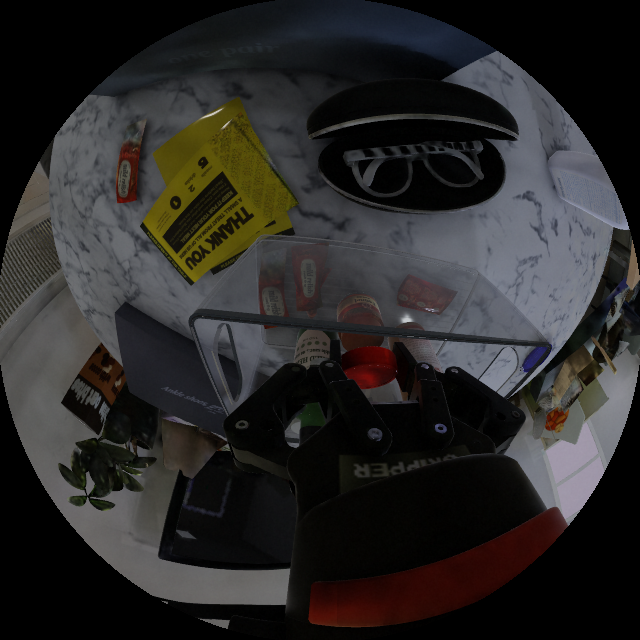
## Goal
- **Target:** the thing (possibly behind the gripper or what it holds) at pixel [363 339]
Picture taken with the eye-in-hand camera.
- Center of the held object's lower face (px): (366, 362)
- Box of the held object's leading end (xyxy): [336, 345, 395, 375]
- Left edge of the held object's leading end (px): (336, 366)
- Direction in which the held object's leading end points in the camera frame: [0.02, -0.76, 0.65]
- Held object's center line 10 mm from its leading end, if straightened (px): (367, 373)
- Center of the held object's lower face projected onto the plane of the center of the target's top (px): (360, 327)
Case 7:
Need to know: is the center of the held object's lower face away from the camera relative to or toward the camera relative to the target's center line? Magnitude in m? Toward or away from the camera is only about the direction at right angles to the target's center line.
Toward, 0.0157 m
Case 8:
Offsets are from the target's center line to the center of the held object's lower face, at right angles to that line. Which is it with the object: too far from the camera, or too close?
Too close to the camera, 15.7 mm.
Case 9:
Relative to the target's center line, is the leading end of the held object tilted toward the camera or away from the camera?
Toward
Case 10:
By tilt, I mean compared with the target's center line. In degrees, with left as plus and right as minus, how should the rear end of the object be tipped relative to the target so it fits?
-2.7°
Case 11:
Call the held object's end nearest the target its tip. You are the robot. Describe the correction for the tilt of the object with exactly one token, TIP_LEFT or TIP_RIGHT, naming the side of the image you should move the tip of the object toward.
TIP_LEFT
